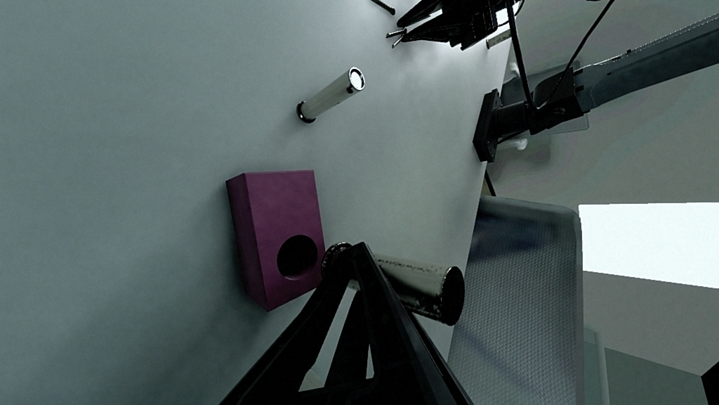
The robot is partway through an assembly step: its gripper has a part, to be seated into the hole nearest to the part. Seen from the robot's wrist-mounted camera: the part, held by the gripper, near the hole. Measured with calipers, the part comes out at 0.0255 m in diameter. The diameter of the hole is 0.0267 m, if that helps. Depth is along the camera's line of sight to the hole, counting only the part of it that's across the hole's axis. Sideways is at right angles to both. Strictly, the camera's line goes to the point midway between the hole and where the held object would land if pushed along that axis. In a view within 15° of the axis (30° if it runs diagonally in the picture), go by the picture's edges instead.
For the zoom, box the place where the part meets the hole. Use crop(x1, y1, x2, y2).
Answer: crop(240, 50, 550, 360)
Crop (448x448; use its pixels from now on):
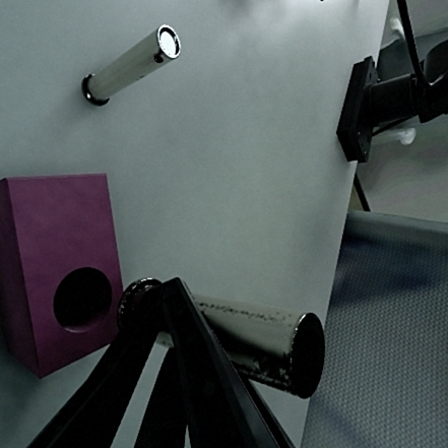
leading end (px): (143, 310)
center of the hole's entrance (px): (84, 299)
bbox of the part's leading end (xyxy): [115, 277, 167, 344]
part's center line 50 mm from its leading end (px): (256, 340)
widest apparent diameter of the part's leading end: 68 px
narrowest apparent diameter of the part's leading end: 50 px
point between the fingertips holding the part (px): (183, 308)
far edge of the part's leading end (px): (165, 316)
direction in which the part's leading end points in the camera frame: [-0.69, 0.04, 0.72]
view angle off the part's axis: 40°

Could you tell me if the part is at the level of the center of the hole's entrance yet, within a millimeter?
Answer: no
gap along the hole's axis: 23.3 mm
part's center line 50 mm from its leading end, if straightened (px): (257, 341)
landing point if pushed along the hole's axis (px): (110, 301)

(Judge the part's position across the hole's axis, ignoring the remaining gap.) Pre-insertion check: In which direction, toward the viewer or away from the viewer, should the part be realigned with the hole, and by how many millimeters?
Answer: Toward the viewer, 12.6 mm

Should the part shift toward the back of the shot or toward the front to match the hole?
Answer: Toward the front
